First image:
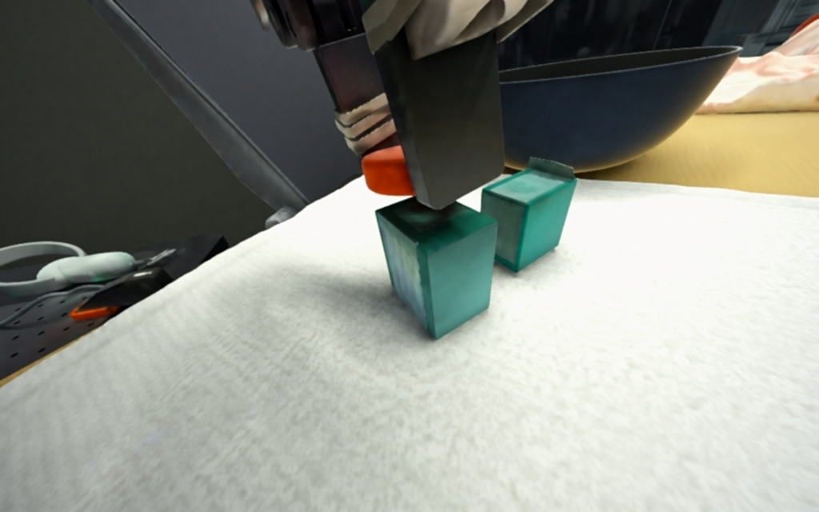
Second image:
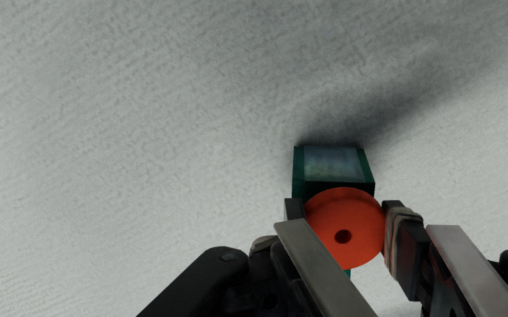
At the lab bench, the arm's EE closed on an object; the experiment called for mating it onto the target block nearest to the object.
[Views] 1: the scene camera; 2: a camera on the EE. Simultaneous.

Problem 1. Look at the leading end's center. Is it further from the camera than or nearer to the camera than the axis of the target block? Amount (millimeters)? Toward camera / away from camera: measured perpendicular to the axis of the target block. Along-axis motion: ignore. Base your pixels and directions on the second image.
1 mm further
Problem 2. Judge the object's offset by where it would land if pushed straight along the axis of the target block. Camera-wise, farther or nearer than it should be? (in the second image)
Farther
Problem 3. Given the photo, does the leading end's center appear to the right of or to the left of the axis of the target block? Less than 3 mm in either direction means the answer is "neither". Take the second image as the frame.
neither
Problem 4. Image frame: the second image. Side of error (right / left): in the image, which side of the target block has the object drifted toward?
Right
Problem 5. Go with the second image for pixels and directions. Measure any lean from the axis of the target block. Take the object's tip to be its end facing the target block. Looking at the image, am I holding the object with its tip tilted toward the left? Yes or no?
Yes
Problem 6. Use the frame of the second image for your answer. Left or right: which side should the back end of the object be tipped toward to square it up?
Left
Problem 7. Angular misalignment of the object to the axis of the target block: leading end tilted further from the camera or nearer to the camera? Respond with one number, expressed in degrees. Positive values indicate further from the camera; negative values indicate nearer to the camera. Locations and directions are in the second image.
-4
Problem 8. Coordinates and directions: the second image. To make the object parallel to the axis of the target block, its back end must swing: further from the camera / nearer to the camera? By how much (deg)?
4 deg nearer
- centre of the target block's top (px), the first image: [429, 212]
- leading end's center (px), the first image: [425, 179]
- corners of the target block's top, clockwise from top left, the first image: [372, 208], [431, 186], [498, 217], [424, 252]
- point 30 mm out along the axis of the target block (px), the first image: [419, 106]
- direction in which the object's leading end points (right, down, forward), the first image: [0.14, 0.86, 0.49]
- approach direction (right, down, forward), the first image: [0.13, 0.79, 0.60]
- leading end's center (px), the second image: [338, 223]
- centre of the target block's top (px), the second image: [332, 208]
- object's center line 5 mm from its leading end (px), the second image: [341, 230]
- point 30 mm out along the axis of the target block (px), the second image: [337, 250]
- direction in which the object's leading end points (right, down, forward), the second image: [-0.01, -0.46, 0.89]
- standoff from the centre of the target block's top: 10 mm
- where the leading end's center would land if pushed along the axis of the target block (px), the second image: [337, 210]
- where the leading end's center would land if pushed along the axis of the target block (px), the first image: [427, 209]
